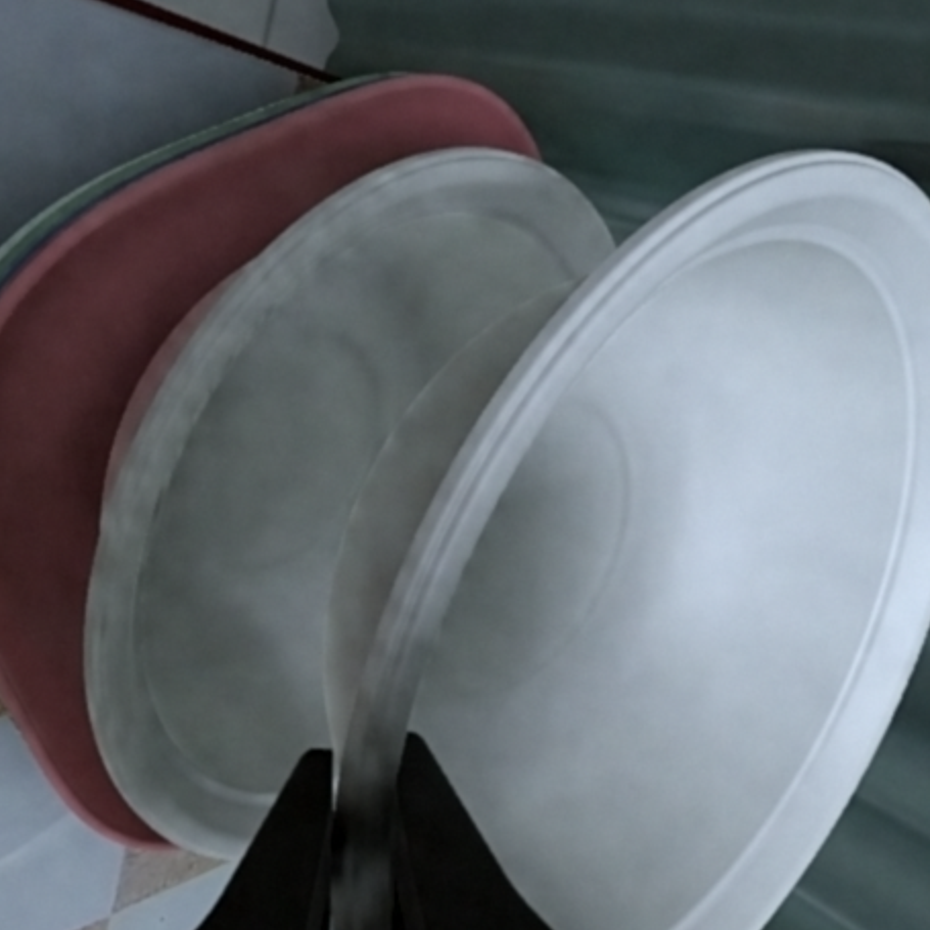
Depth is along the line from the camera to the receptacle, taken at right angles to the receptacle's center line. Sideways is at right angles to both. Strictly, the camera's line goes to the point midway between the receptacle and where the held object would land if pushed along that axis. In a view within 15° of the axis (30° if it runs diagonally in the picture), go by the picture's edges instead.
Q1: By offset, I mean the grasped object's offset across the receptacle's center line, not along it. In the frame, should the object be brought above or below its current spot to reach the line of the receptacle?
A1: Below
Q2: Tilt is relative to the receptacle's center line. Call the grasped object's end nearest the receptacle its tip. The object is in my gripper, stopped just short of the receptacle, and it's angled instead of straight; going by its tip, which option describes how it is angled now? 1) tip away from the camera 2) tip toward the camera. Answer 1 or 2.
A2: 1
